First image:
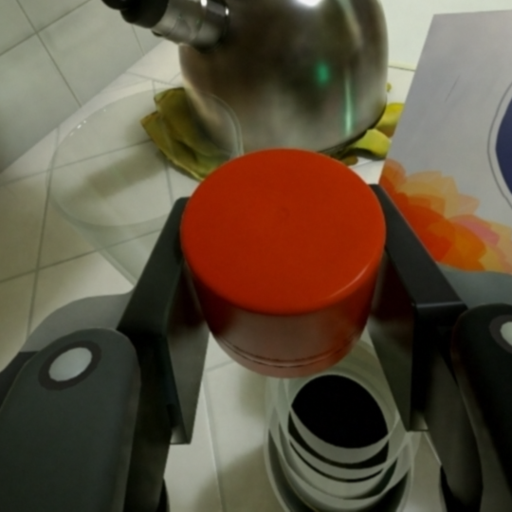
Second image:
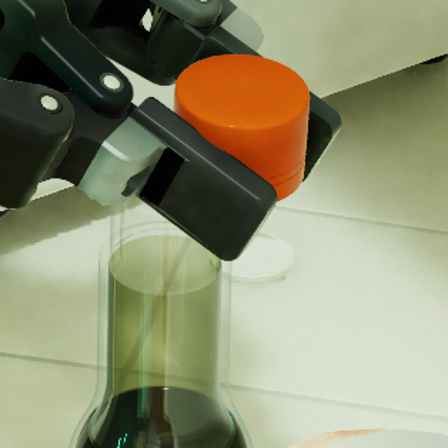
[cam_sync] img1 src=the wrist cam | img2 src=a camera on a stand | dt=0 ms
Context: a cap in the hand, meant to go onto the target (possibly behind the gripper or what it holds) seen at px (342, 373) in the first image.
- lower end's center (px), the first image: [284, 287]
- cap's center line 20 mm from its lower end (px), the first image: [280, 223]
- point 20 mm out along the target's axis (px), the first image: [346, 332]
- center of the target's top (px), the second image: [166, 193]
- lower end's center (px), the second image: [236, 169]
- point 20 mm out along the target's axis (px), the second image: [168, 119]
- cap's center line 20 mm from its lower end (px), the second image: [241, 98]
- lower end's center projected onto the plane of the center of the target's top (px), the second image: [235, 191]
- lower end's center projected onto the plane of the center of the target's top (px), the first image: [287, 300]
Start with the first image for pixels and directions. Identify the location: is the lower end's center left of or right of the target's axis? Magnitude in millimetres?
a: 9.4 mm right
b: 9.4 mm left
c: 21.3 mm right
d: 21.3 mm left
b
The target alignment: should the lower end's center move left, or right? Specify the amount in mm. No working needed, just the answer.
right, 9.4 mm
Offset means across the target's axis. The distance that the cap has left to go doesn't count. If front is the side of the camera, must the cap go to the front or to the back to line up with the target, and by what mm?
To the front, 13.2 mm.
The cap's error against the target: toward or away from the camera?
Away
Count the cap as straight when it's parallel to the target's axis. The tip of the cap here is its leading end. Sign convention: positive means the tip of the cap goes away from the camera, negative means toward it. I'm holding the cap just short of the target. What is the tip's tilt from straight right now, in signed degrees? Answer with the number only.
-4
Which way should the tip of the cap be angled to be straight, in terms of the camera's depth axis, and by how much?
Away from the camera, 4°
